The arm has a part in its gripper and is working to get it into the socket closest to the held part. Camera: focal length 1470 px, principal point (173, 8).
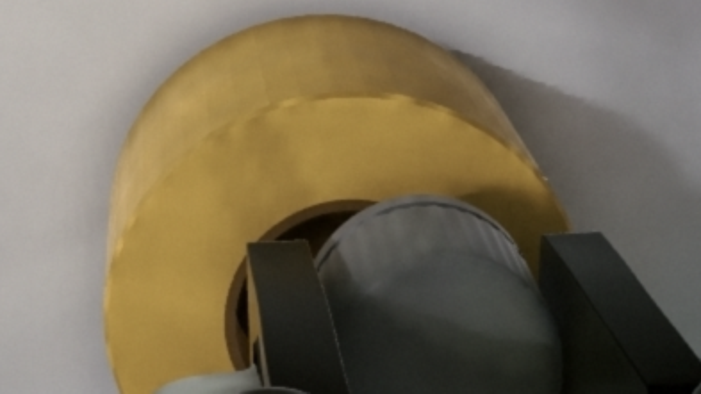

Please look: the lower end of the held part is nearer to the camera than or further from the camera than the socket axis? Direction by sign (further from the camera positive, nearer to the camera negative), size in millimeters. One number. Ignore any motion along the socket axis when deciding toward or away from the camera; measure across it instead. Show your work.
Leading end at (416, 312), socket at (345, 319)
Gap along the axis ≈ 15.2 mm
Pushed straight in, it lands at (395, 252)
Its miss has a component of 50.2 px nearer to the camera
Scale that way ≈ 6.99 px/mm
Offset = 50.2 / 6.99 = 7.2 mm
Answer: -7.2

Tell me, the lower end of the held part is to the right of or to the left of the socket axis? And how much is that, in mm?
8.5 mm right

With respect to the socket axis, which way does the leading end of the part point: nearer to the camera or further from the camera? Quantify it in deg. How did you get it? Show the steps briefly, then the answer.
Leading end at (416, 312)
10 mm back along its center line: (431, 351)
If it were straight, that would be at (431, 357)
The difference has a component of 5.1 px nearer to the camera
At about 7.94 px/mm, that's 5.1 / 7.94 = 0.6 mm
Its rear end leans asin(0.6 / 10) = 3° that way, so its leading end points further from the camera
Answer: 3 degrees further

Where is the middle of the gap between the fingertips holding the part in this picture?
(419, 314)

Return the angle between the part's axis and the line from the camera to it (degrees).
27

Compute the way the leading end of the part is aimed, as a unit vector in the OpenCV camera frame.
[0.00, -0.24, 0.97]

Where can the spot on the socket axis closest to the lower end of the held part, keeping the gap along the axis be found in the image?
(361, 382)
